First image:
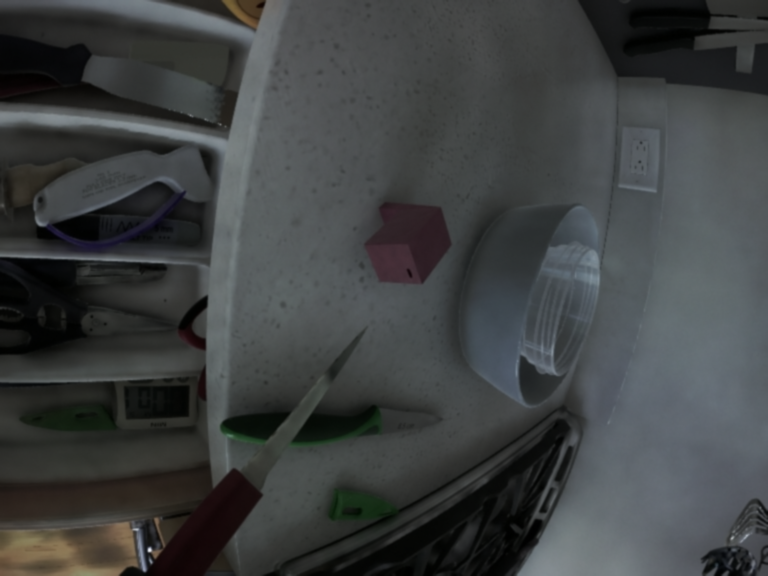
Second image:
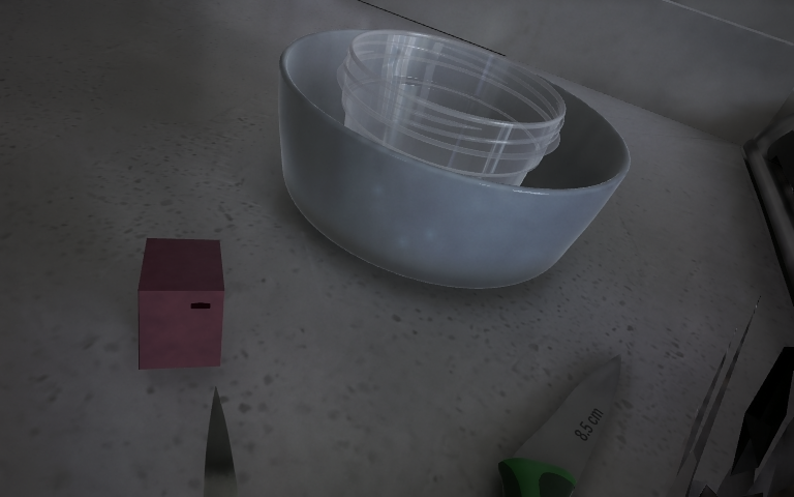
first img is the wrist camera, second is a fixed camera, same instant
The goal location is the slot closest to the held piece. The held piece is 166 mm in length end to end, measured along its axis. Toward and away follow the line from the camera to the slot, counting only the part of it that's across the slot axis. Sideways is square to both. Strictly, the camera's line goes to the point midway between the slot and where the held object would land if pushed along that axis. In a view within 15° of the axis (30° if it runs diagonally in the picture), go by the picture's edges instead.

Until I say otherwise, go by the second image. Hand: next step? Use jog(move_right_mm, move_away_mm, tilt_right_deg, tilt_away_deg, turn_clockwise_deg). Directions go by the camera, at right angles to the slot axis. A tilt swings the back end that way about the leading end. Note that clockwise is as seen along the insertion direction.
jog(-2.9, -3.4, 0, 4, 0)
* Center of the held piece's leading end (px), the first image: (368, 325)
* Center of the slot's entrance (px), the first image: (409, 273)
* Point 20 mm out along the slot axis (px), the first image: (387, 300)
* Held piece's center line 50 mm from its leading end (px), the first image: (297, 418)
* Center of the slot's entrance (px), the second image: (200, 305)
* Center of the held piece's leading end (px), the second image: (215, 387)
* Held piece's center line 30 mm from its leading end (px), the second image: (219, 475)
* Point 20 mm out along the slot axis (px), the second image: (201, 344)
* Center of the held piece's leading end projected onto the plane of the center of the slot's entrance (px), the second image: (211, 315)
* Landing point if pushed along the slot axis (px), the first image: (406, 278)
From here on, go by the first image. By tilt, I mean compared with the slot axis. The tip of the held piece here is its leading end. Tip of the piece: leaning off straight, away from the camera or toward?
Away
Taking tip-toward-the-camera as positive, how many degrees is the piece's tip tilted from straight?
-3.2 degrees
